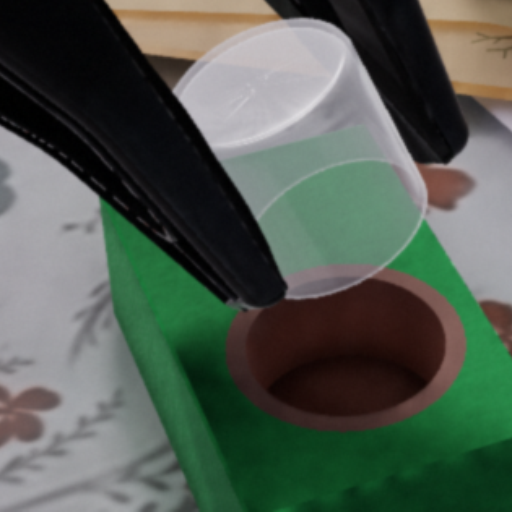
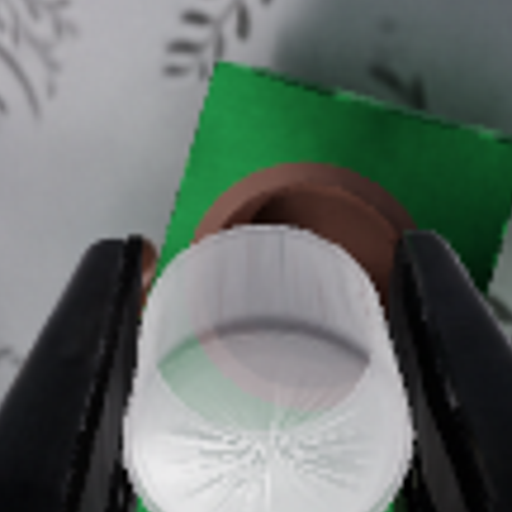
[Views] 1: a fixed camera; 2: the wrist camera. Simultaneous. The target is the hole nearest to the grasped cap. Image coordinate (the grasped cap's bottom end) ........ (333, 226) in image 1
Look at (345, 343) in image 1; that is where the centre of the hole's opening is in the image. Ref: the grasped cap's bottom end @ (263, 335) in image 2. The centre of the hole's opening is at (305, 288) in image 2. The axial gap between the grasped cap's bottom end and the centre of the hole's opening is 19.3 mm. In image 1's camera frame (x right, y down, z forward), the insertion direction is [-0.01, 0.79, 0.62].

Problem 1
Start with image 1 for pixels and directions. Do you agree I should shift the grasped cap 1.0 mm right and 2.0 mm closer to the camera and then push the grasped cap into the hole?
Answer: No. Tilt the grasped cap's tail end 20° right, pivoting on its leading end. Then make that move, and guide it straight in.
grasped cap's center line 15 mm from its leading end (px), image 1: (288, 142)
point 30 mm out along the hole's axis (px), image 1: (339, 172)
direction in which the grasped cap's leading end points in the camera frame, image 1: [0.34, 0.73, 0.59]
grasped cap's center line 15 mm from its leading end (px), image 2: (266, 399)
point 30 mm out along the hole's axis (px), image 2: (237, 336)
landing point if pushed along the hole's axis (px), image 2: (303, 305)
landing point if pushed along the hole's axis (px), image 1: (337, 334)
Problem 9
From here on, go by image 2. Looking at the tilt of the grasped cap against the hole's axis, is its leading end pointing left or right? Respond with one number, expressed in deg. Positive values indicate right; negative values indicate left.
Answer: -16
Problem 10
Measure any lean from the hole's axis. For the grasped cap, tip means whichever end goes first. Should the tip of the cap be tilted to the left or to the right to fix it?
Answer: The tip should be tilted to the right.
